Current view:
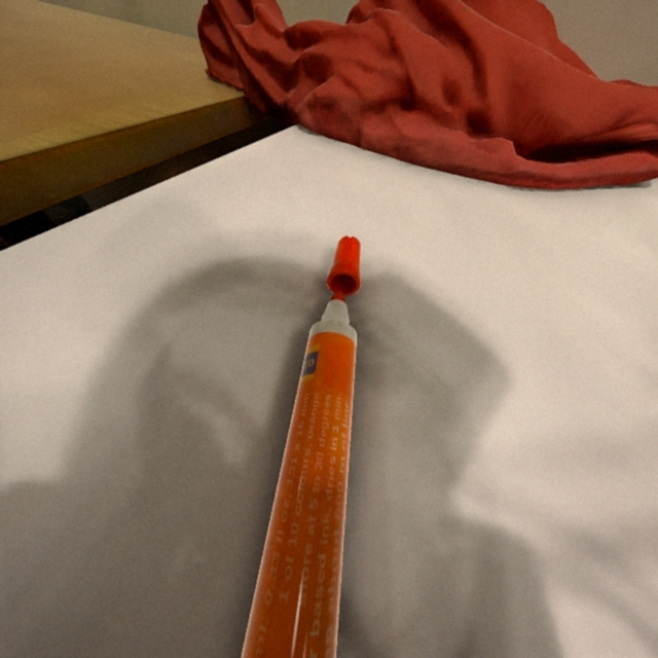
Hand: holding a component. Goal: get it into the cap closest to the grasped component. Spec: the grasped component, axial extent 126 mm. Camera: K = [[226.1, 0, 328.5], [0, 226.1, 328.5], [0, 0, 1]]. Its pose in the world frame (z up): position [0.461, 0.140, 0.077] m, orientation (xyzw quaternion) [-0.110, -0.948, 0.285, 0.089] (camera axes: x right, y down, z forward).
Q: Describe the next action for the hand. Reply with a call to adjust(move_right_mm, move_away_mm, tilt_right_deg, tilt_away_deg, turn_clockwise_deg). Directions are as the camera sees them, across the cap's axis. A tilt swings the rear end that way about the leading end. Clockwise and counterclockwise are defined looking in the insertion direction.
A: adjust(1.2, 1.5, -1, 2, 0)

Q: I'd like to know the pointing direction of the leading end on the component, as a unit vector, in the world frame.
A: [-0.38, -0.92, -0.03]

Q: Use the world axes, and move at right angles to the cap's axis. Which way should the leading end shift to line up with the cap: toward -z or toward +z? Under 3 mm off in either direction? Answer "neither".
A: neither

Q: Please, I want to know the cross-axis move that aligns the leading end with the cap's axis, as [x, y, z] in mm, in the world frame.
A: [-1.1, 0.5, -1.4]

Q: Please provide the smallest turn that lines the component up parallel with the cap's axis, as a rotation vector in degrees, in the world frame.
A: [-2, 1, -1]

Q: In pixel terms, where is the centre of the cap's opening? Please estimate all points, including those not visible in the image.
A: [343, 284]

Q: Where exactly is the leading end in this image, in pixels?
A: [339, 290]

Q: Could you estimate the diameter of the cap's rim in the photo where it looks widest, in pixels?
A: 26

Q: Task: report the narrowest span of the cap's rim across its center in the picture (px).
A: 19

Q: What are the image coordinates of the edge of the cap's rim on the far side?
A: [341, 293]

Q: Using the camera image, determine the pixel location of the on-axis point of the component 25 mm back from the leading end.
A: [332, 341]

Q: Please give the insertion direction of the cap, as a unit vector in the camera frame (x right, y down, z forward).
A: [0.14, -0.81, 0.57]

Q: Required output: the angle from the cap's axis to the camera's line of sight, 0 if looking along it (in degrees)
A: 44

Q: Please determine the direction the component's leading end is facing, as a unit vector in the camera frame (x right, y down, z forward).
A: [0.12, -0.80, 0.59]

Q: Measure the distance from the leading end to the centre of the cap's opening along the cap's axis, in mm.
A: 5.5

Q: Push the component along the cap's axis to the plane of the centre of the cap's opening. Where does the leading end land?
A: [340, 281]

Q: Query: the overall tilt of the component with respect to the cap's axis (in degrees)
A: 2
